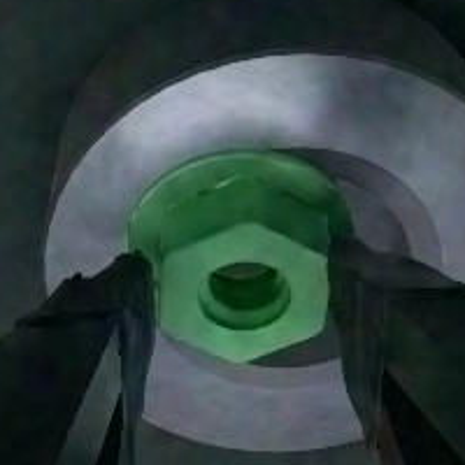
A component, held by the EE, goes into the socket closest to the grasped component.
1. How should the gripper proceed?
Tilt the component's tail end 4° to the near side, pivoting on its leading end. Shift the component 7.1 mm right and 9.7 mm to the far side. Then slide it straight in.

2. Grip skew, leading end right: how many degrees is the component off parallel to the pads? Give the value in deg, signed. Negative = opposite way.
1

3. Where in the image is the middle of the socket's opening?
(291, 277)

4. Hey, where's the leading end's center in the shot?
(240, 240)

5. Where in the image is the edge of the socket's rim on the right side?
(412, 261)

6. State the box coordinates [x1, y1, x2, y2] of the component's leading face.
[126, 146, 354, 323]

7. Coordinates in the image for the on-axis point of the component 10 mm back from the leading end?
(243, 285)

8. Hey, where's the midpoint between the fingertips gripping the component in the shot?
(235, 259)

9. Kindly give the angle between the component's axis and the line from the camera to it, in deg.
40°

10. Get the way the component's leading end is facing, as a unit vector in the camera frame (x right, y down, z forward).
[-0.03, -0.57, 0.82]

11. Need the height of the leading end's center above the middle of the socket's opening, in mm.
2.0 mm

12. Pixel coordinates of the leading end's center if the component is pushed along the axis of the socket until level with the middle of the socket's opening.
(239, 232)
